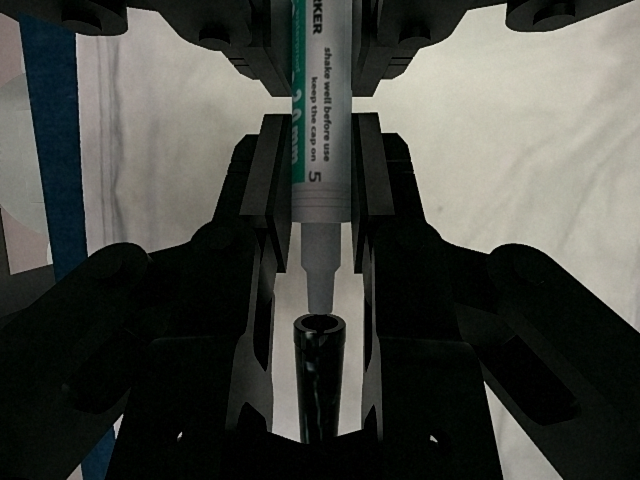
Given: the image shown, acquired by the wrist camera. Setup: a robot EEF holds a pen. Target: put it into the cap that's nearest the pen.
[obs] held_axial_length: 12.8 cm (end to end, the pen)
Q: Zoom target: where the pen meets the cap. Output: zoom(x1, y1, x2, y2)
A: zoom(240, 260, 410, 430)
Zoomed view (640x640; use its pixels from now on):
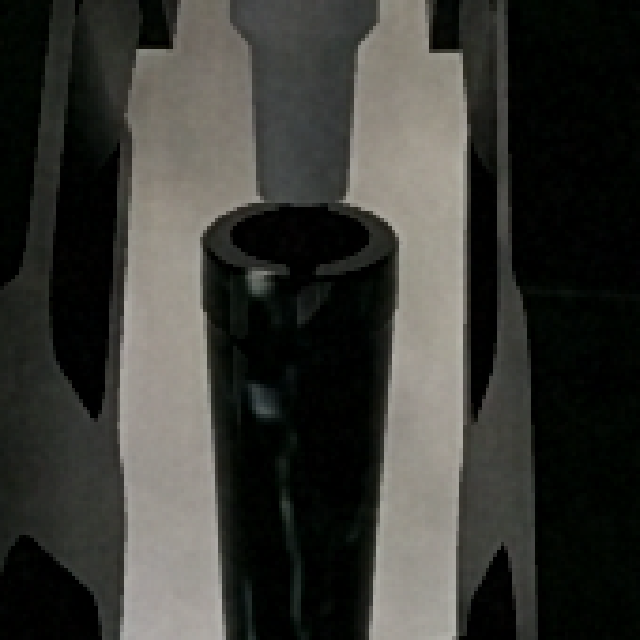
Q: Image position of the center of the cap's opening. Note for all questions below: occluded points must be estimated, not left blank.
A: (300, 234)
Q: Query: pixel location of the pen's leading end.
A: (301, 280)
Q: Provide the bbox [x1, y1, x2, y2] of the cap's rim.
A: [230, 207, 369, 265]
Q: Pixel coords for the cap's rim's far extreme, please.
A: (300, 207)
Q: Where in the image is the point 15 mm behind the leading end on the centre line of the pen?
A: (303, 81)
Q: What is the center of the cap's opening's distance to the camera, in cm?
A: 10.4 cm
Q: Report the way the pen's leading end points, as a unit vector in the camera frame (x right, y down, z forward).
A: [-0.01, 1.00, 0.05]
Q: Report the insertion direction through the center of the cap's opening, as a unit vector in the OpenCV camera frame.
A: [-0.01, 0.99, 0.16]
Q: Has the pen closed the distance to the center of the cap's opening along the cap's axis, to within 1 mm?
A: Yes
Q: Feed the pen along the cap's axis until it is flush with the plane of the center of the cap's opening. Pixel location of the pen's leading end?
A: (301, 287)
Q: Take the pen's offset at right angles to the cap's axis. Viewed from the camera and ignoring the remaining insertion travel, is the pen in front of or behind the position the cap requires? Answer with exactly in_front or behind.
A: in_front
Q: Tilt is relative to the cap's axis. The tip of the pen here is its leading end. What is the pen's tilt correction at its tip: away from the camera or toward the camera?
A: The tip needs 6° away from the camera.
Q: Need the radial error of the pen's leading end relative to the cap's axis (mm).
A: 9.7 mm
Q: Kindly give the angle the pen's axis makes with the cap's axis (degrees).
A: 6°
